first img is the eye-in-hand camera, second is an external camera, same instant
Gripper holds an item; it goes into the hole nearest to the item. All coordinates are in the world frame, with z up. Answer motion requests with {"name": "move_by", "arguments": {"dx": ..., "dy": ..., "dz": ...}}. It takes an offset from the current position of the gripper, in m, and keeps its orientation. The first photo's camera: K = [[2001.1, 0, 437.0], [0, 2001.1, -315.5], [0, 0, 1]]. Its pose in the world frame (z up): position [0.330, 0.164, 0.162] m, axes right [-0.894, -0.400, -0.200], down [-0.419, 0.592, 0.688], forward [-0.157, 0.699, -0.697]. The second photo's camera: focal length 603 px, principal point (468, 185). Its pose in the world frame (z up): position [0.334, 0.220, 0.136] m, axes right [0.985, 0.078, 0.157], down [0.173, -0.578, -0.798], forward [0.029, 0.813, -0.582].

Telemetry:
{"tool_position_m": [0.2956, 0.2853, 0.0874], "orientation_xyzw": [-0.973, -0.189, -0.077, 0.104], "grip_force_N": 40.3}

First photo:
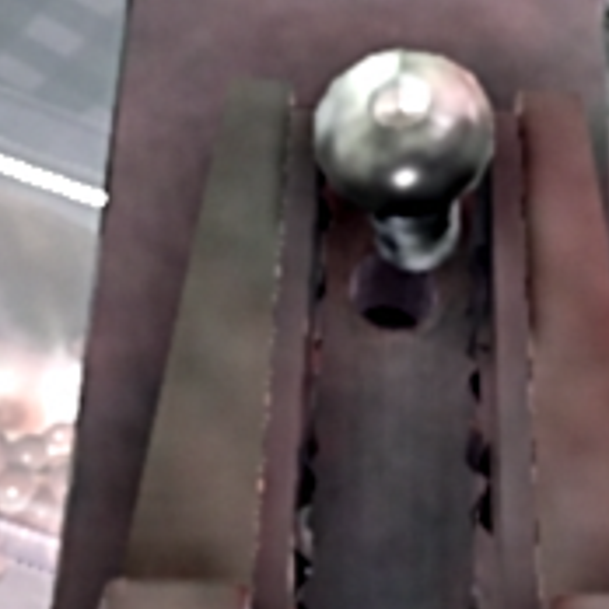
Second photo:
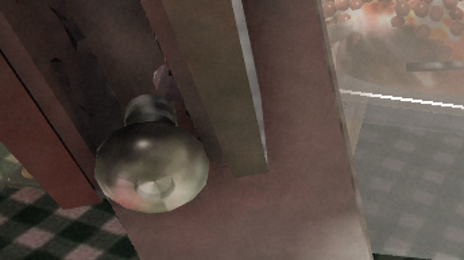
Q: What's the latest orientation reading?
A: [-0.973, -0.189, -0.077, 0.104]
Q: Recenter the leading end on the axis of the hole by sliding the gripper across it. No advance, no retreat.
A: {"name": "move_by", "arguments": {"dx": 0.0010, "dy": 0.0003, "dz": -0.0031}}
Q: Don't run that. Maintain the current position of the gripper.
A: {"name": "move_by", "arguments": {"dx": 0.0000, "dy": 0.0000, "dz": 0.0000}}
